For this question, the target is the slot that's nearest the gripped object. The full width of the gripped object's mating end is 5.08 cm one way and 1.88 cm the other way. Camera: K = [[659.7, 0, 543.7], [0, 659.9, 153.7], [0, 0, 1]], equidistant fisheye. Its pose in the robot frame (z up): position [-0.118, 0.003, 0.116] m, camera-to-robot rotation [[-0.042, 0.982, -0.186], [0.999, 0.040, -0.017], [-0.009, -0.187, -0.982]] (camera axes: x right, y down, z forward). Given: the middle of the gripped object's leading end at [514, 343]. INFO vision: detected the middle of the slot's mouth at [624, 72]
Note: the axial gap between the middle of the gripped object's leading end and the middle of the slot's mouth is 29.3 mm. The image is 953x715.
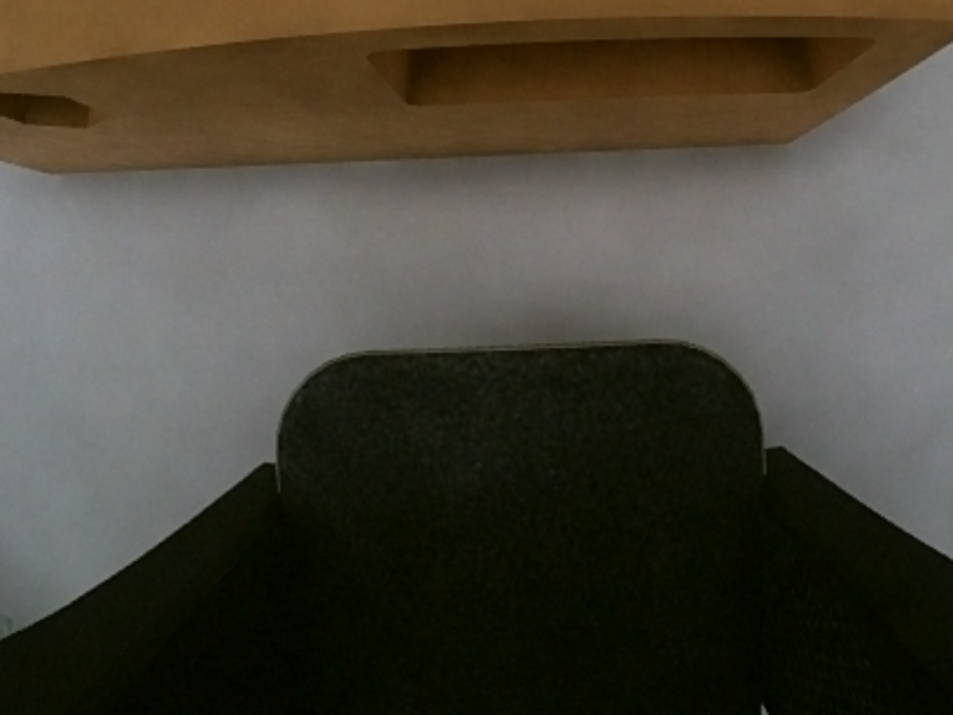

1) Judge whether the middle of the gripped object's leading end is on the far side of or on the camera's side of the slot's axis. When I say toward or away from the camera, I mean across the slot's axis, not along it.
Far side
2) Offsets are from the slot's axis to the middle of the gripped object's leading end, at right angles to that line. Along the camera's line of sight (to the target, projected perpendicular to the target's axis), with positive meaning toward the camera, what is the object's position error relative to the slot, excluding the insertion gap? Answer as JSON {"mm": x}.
{"mm": -4}
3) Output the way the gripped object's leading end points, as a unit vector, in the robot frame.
[-0.99, -0.09, -0.07]
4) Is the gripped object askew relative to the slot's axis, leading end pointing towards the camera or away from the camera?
Away
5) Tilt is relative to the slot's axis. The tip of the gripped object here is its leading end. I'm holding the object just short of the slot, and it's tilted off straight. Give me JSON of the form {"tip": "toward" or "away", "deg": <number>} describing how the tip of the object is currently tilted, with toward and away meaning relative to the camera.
{"tip": "away", "deg": 4}
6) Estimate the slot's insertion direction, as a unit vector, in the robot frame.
[-1.00, -0.08, 0.00]
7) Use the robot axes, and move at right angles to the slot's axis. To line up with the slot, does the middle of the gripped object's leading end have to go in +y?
Yes
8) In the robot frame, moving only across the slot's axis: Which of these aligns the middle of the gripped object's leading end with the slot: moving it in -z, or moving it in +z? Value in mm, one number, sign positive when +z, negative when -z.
5
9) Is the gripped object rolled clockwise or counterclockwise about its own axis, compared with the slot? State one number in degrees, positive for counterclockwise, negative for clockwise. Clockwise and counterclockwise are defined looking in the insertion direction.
-2
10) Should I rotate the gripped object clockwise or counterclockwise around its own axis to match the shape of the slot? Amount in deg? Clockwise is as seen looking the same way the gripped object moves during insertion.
2° counterclockwise
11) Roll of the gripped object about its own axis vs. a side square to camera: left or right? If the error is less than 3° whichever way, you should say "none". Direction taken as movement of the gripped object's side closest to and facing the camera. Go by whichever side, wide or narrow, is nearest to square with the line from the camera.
none
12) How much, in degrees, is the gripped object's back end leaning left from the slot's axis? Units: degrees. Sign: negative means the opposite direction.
-1
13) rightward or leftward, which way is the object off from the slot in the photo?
leftward
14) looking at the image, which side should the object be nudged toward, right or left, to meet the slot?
right
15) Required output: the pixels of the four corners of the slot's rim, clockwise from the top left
[362, 52], [882, 37], [811, 92], [407, 107]
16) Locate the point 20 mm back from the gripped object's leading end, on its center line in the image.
[523, 515]
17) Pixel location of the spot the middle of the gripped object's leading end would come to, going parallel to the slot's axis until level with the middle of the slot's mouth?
[505, 89]
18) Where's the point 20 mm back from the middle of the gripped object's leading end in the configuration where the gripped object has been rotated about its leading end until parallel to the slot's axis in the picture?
[521, 512]
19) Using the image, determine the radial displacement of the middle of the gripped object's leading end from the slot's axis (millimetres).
14
